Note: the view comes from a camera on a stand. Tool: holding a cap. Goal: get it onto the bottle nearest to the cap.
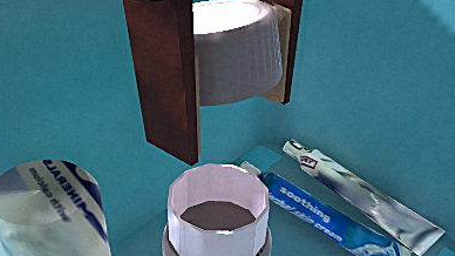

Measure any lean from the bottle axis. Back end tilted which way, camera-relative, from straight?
Away from the camera.
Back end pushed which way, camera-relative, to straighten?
Toward the camera.
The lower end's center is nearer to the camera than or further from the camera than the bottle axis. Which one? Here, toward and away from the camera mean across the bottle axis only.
Further
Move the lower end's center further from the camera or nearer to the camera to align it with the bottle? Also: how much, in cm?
Nearer, 2.23 cm
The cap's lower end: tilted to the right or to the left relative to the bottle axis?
Right
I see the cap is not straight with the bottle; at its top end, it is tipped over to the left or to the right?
It is tipped to the left.
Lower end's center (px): (220,80)
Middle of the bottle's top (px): (218,196)
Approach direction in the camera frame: [-0.06, 0.73, 0.68]
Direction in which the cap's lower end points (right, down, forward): [0.12, 0.83, 0.55]
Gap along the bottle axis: 3.90 cm
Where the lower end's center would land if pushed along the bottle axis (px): (217,160)
